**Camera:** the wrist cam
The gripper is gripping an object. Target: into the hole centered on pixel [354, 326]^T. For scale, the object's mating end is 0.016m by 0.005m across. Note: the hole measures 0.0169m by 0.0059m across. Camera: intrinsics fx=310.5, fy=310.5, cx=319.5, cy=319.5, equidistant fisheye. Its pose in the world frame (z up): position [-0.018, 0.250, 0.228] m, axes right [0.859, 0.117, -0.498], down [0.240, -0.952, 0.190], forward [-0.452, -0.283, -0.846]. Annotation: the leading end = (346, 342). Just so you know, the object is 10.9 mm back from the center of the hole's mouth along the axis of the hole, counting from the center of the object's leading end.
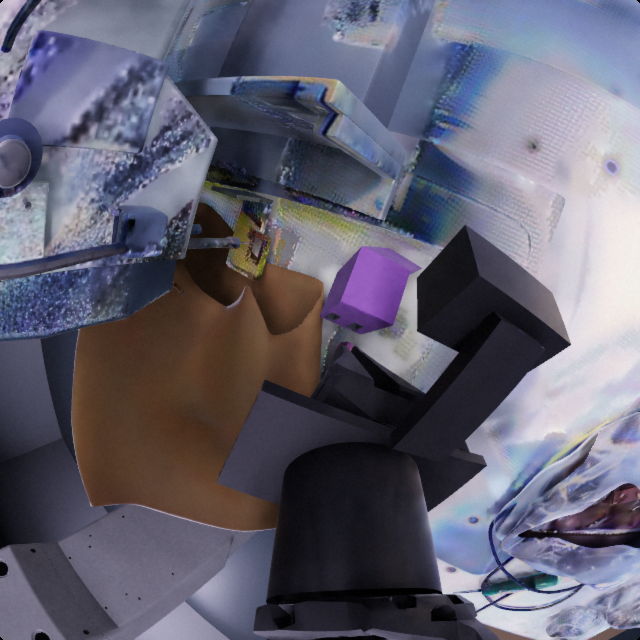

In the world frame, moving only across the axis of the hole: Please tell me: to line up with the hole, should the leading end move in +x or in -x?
+x
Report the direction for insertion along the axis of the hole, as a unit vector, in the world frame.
[0.00, 0.85, -0.53]
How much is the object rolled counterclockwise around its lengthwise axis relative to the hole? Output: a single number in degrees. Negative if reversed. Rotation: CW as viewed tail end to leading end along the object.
-8
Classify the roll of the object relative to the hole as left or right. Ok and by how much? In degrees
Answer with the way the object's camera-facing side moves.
Right, 8 deg
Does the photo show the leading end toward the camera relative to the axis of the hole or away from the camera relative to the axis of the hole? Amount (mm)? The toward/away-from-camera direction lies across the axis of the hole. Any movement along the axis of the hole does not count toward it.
Hard to tell from this view: somewhere between 0 mm and 13 mm away. I'd look again from closer, or from another side.
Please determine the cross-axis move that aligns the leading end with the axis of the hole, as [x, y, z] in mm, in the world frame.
[4.5, 3.8, 6.0]
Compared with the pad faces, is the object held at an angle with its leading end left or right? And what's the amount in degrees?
Can't tell exactly from this view: somewhere between 57 deg left and 28 deg right. I'd look again from closer, or from another side.
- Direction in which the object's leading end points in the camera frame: [0.36, -0.91, 0.21]
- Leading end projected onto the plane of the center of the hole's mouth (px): (351, 328)
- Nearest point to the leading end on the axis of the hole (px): (349, 341)
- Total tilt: 0 deg
